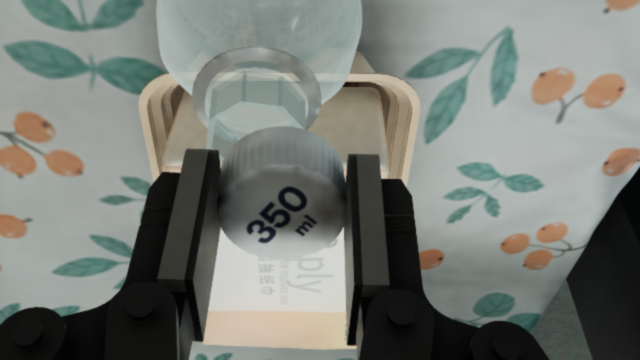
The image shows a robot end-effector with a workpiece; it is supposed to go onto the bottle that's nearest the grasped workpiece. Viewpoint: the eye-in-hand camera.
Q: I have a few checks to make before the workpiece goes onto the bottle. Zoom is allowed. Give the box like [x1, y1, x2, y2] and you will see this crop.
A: [120, 20, 410, 310]
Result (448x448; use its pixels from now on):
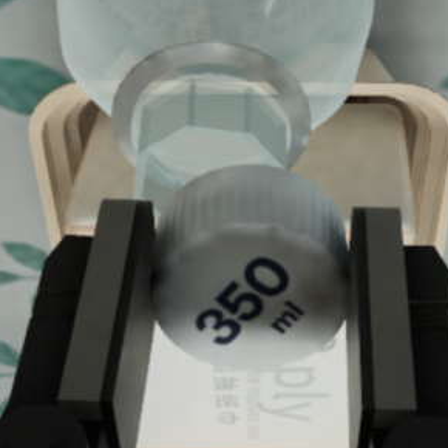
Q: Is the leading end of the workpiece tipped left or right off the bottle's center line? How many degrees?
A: 0 degrees
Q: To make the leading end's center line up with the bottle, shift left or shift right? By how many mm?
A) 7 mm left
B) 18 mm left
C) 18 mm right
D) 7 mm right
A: A
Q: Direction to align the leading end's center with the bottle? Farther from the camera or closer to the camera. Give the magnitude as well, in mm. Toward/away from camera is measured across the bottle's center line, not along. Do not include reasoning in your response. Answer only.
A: Closer, 7 mm
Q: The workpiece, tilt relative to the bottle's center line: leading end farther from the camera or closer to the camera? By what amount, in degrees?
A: Farther, 7 degrees
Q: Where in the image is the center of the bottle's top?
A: (209, 185)
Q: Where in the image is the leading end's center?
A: (251, 241)
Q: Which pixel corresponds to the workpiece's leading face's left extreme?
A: (155, 239)
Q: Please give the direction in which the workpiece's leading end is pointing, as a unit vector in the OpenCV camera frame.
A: [-0.04, -0.63, 0.77]
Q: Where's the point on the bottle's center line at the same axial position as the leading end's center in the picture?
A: (208, 209)
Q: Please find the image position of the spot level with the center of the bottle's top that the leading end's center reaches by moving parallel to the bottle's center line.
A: (251, 216)
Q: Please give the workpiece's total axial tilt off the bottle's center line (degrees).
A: 7 degrees
